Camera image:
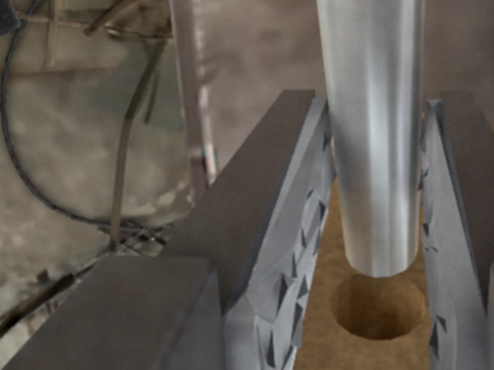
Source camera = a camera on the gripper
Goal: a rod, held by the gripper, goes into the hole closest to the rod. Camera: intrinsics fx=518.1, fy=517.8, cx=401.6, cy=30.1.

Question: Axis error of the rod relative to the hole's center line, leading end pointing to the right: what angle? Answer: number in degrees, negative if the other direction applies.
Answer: 5
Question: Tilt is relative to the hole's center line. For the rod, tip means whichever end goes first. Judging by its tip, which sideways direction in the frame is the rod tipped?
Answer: Right
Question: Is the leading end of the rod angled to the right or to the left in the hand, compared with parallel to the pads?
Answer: Right
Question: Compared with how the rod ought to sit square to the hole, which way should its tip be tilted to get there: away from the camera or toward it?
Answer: Toward it
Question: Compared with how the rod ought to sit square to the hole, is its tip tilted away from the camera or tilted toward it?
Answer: Away from the camera
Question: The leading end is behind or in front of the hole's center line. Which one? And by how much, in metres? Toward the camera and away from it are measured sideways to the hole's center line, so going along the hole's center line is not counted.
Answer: 0.000 m
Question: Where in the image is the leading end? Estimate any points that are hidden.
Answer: [382, 254]
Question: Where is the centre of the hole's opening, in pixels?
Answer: [378, 302]
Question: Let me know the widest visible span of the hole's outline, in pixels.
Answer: 96 px
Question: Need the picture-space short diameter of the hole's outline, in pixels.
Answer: 70 px
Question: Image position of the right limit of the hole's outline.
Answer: [425, 305]
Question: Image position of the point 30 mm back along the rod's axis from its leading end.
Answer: [375, 86]
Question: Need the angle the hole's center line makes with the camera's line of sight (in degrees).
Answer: 50°
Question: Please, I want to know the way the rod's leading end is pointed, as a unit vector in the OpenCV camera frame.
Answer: [0.02, 0.92, 0.40]
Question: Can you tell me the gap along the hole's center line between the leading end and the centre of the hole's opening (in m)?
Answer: 0.009 m
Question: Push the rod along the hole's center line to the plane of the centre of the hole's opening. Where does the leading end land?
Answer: [378, 304]
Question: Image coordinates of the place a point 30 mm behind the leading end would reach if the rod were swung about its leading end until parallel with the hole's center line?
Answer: [395, 70]
